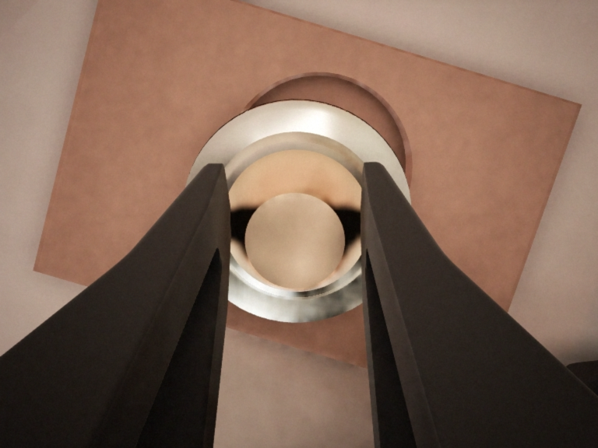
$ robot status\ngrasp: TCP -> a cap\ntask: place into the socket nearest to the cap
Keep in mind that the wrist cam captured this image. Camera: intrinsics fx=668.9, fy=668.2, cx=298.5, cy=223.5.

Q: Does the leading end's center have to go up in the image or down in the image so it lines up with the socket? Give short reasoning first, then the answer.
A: Leading end at [296, 213], socket at [317, 168]
Gap along the axis ≈ 33.0 mm
Pushed straight in, it lands at [300, 196]
Its miss has a component of 27.7 px down in the image
Scale that way ≈ 4.0 px/mm
Offset = 27.7 / 4.0 = 6.9 mm
Answer: up
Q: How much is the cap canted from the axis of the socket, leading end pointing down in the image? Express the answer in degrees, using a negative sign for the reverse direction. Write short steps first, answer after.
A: Leading end at [296, 213]
20 mm back along its center line: [294, 241]
If it were straight, that would be at [293, 228]
The difference has a component of 12.8 px down in the image
At about 5.73 px/mm, that's 12.8 / 5.73 = 2.2 mm
Its rear end leans asin(2.2 / 20) = 6° that way, so its leading end points up in the image
Answer: -6
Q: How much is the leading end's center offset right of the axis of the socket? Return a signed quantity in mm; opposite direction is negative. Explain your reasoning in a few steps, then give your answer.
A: Leading end at [296, 213], socket at [317, 168]
Gap along the axis ≈ 33.0 mm
Pushed straight in, it lands at [300, 196]
Its miss has a component of 17.3 px left
Scale that way ≈ 4.01 px/mm
Offset = 17.3 / 4.01 = 4.3 mm
Answer: -4.3
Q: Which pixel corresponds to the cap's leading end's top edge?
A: [296, 98]
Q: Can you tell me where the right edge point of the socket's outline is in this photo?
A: [412, 168]
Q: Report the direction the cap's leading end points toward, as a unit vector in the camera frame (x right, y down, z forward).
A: [0.02, -0.26, 0.97]
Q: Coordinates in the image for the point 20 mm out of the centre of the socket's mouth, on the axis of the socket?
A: [318, 174]
